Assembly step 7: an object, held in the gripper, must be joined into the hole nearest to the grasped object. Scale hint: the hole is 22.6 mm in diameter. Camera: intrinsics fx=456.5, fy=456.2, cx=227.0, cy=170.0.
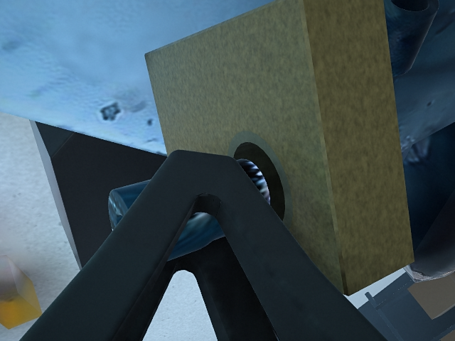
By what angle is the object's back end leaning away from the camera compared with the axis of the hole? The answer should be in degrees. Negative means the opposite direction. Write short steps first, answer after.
If it were straight, the object would be seen about 62° from end-on
It's seen about 58° from end-on
Its back end leans 62 - 58 = 4° closer to the camera, so its leading end points farther from the camera
Answer: -4

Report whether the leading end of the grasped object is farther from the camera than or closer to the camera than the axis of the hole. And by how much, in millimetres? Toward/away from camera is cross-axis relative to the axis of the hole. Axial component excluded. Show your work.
Leading end at [250, 191], hole at [256, 186]
Gap along the axis ≈ 2.0 mm
Pushed straight in, it lands at [256, 188]
Its miss has a component of 0.4 px farther from the camera
Scale that way ≈ 1.98 px/mm
Offset = 0.4 / 1.98 = 0.2 mm
Answer: Farther, 0.2 mm

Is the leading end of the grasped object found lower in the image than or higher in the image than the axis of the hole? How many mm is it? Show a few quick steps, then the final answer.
Leading end at [250, 191], hole at [256, 186]
Gap along the axis ≈ 2.0 mm
Pushed straight in, it lands at [256, 188]
Its miss has a component of 1.8 px down in the image
Scale that way ≈ 4.07 px/mm
Offset = 1.8 / 4.07 = 0.4 mm
Answer: Lower, 0.4 mm
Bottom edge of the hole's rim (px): [272, 230]
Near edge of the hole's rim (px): [280, 178]
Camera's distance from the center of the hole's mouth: 11.2 cm
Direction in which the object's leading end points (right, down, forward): [0.84, -0.23, 0.49]
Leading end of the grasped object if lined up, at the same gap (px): [250, 189]
